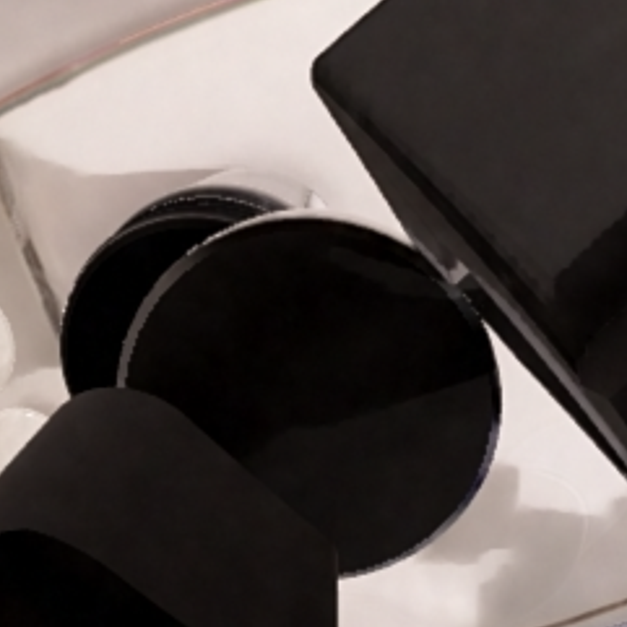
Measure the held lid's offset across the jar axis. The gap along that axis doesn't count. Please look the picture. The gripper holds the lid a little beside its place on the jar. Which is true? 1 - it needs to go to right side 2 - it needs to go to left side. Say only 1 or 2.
2
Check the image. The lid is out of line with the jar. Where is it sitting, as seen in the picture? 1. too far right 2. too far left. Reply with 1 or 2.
1
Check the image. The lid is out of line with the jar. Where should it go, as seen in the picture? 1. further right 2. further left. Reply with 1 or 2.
2
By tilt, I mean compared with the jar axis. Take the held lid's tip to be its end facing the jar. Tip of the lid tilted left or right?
Right
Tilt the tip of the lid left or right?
Left
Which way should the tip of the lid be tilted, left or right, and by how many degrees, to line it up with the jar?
Left, 4 degrees
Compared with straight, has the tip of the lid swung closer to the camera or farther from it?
farther
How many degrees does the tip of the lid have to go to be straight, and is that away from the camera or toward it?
3°, toward the camera
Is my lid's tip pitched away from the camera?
Yes.
